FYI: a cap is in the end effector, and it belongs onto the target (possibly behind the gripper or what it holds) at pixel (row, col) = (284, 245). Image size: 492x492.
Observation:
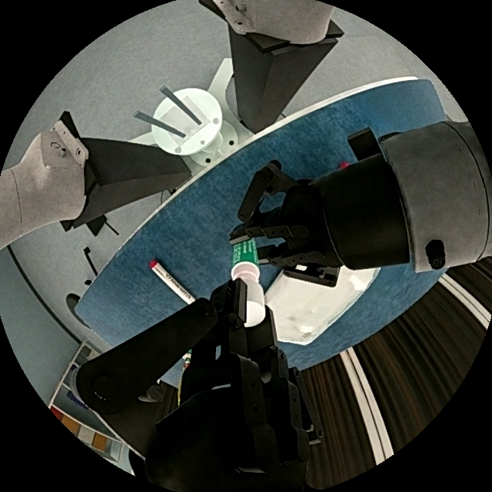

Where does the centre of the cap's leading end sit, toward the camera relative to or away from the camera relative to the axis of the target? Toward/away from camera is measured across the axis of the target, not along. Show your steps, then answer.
Leading end at [246, 292], target at [245, 284]
Gap along the axis ≈ 13.2 mm
Pushed straight on, it lands at [245, 282]
Its miss has a component of 2.0 px toward the camera
Scale that way ≈ 0.95 px/mm
Offset = 2.0 / 0.95 = 2.1 mm
Answer: toward

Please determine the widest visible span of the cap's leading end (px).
34

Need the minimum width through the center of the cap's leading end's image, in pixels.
26

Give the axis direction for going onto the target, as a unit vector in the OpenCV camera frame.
[-0.01, -0.42, 0.91]

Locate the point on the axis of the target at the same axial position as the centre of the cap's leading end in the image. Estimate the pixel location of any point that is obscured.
[245, 295]
